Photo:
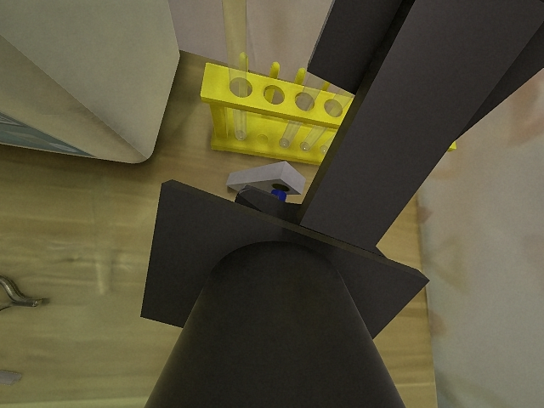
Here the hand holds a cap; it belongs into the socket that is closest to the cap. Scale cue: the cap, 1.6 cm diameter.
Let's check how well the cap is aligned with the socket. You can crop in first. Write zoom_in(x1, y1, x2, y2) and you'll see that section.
zoom_in(230, 120, 330, 220)
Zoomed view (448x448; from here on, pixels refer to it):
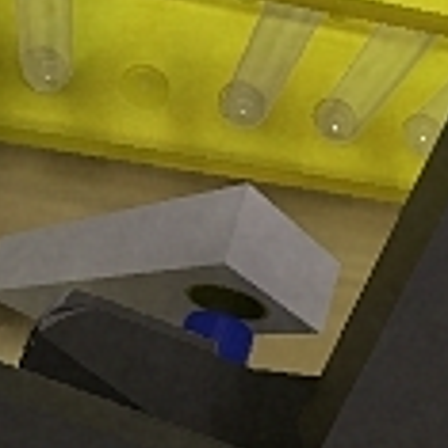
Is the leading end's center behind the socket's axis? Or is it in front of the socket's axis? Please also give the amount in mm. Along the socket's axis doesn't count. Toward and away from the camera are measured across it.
Can't tell exactly from this view: somewhere between 2.0 mm in front and 8.0 mm behind. I'd look again from closer, or from another side.
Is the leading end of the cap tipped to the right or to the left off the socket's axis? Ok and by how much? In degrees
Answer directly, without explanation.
0 degrees
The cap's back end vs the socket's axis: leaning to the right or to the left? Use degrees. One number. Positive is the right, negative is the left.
0
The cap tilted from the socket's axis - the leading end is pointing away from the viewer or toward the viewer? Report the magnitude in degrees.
Away, 3 degrees
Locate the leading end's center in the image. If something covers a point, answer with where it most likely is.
[219, 326]
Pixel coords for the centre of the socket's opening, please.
[227, 303]
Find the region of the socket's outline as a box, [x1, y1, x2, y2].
[189, 285, 265, 319]
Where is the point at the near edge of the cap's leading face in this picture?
[223, 313]
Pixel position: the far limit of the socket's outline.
[223, 315]
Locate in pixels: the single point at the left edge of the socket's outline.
[189, 292]
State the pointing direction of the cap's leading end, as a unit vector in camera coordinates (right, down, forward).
[0.27, -0.92, 0.28]
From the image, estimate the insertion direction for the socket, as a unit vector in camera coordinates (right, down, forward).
[0.28, -0.93, 0.24]
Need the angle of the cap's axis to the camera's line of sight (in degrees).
69 degrees
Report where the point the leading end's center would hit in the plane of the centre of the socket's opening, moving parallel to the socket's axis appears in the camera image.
[224, 309]
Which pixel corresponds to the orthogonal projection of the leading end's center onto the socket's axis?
[222, 320]
